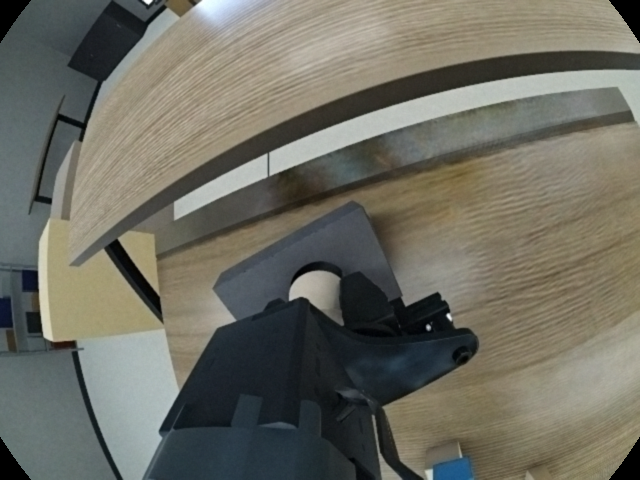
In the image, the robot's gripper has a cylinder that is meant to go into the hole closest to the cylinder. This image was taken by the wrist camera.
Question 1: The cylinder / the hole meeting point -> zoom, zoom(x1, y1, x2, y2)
zoom(250, 220, 370, 340)
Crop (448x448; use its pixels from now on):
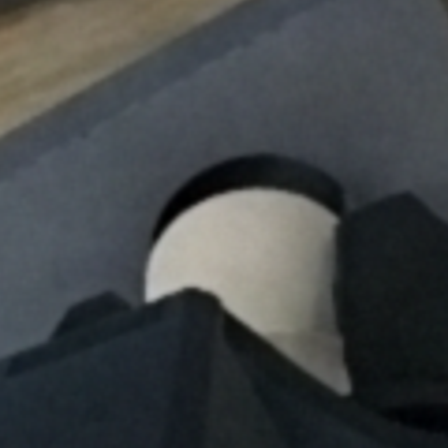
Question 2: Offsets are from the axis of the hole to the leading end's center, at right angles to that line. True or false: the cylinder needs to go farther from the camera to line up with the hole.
True
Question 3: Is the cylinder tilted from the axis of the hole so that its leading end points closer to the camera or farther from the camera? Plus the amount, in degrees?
5 deg closer
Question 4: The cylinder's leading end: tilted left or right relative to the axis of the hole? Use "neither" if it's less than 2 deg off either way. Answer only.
right
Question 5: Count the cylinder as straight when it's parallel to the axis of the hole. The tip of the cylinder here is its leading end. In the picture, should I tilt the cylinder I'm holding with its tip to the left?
Yes
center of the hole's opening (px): (257, 252)
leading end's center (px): (254, 278)
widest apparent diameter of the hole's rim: 214 px
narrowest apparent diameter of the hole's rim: 184 px
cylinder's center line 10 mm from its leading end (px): (257, 321)
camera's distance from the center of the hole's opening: 14.9 cm
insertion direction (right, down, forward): [-0.13, -0.28, 0.95]
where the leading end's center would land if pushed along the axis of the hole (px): (244, 242)
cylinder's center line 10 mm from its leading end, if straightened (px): (263, 313)
